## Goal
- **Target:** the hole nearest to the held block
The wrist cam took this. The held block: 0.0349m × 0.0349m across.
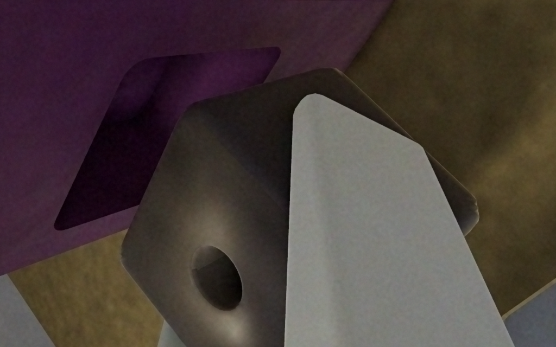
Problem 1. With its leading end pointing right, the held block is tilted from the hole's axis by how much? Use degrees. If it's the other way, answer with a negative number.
0
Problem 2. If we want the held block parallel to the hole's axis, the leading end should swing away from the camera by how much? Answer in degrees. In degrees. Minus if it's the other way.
-1
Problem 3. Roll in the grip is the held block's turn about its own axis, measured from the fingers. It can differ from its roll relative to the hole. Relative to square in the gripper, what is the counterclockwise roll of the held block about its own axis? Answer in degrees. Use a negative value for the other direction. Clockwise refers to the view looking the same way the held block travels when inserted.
5
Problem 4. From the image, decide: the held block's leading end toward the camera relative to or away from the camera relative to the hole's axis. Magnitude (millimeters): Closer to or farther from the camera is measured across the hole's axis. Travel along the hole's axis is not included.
toward, 3.9 mm
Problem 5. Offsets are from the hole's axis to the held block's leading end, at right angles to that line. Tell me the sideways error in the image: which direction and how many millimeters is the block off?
Right, 4.0 mm
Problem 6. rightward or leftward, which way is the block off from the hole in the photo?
rightward
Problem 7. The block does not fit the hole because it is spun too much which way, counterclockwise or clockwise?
counterclockwise
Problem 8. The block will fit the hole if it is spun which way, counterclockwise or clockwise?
clockwise
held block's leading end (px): (222,154)
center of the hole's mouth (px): (172,136)
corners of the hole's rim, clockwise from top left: (131,59), (287,45), (199,184), (48,235)
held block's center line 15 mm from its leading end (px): (284,221)
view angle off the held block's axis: 68°
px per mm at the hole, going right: 5.9
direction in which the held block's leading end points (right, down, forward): [-0.66, -0.69, 0.30]
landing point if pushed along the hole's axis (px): (183,112)
